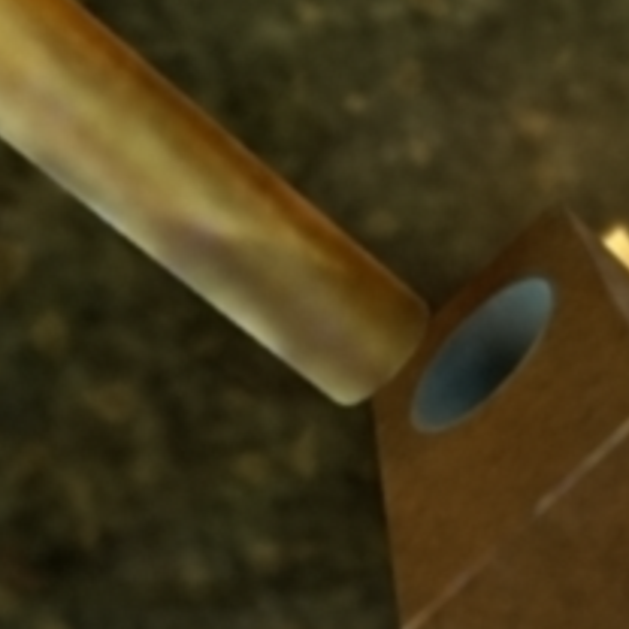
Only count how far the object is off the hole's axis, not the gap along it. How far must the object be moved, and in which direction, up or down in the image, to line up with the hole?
6.5 mm up
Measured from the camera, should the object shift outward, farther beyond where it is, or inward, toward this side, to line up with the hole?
Inward
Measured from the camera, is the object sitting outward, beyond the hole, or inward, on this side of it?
Outward
